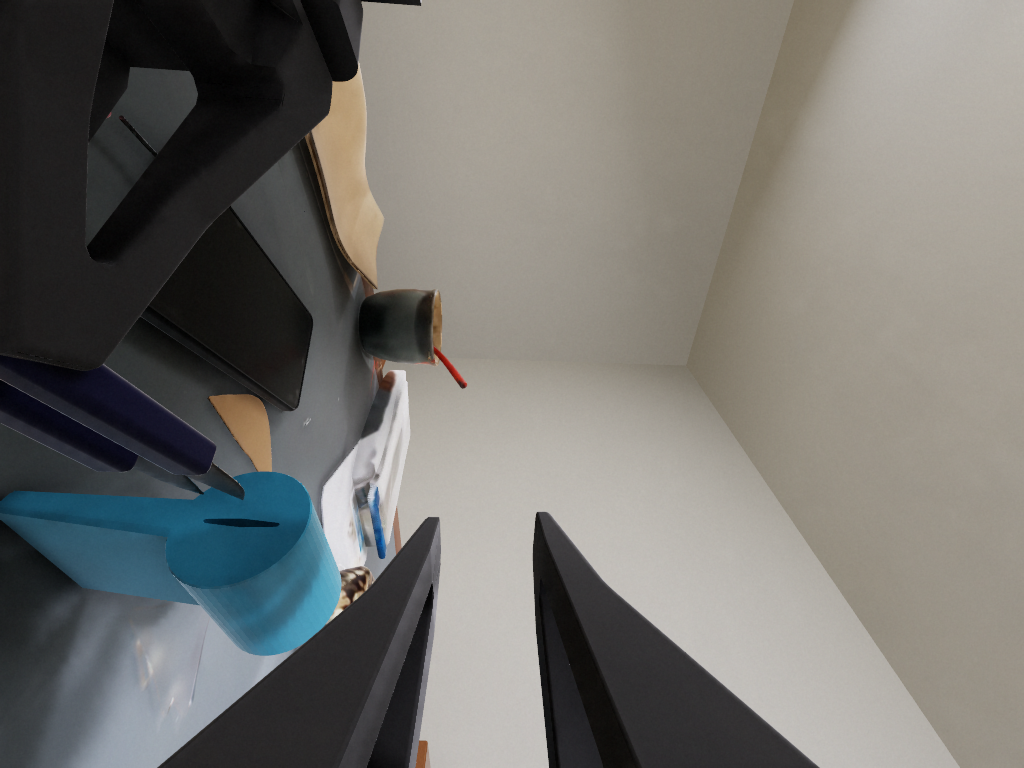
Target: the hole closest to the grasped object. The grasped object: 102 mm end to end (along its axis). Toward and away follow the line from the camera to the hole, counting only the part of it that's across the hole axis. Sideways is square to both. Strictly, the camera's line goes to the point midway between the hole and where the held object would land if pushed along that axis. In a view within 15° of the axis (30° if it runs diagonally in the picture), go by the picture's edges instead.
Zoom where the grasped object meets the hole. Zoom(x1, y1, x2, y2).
zoom(0, 180, 390, 570)
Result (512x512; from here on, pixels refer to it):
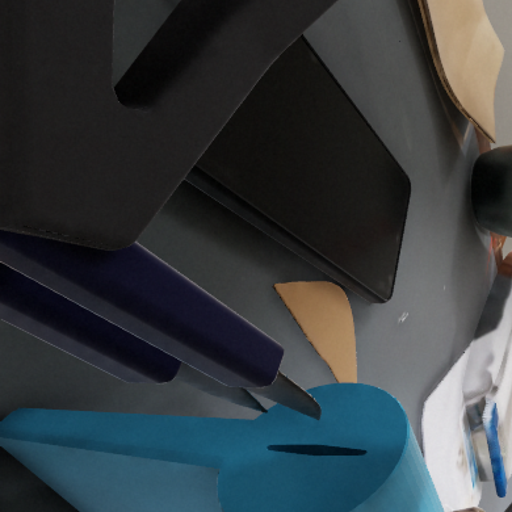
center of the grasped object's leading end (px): [293, 415]
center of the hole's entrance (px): [316, 450]
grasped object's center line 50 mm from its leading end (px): [138, 322]
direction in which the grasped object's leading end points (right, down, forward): [-0.10, 0.48, 0.87]
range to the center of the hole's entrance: 16.7 cm
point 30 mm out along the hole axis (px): [266, 366]
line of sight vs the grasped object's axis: 29.2°
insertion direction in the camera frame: [-0.05, 0.76, 0.65]
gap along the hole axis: 14.3 mm
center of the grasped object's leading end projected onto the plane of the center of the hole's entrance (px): [316, 452]
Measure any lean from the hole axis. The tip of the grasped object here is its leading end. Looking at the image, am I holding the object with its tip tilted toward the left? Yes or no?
No
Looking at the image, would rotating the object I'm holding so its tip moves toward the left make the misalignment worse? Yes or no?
No
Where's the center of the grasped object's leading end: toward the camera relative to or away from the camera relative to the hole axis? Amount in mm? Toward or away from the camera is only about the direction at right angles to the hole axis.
toward, 0.6 mm
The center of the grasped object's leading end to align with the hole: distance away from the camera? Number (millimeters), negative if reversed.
0.6
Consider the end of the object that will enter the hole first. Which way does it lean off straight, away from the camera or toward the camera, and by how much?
Away from the camera, 16.8°
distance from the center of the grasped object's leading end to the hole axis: 0.7 mm
